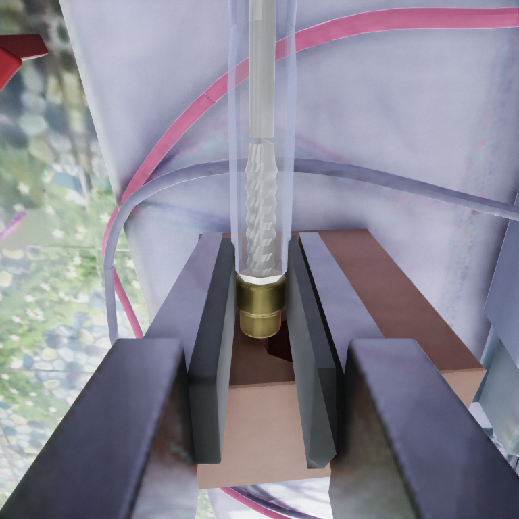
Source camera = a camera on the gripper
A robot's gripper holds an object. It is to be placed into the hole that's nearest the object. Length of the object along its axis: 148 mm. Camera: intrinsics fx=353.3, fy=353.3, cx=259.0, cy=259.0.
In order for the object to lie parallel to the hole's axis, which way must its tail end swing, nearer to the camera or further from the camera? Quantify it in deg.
nearer, 9°
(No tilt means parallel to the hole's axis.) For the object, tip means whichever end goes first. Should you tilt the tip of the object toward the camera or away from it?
away
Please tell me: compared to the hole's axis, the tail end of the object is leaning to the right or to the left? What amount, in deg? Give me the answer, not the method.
left, 1°
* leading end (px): [260, 329]
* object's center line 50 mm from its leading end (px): [261, 84]
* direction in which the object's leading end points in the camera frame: [0.00, 0.93, 0.36]
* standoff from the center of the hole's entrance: 2 mm
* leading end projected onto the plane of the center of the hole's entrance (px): [260, 337]
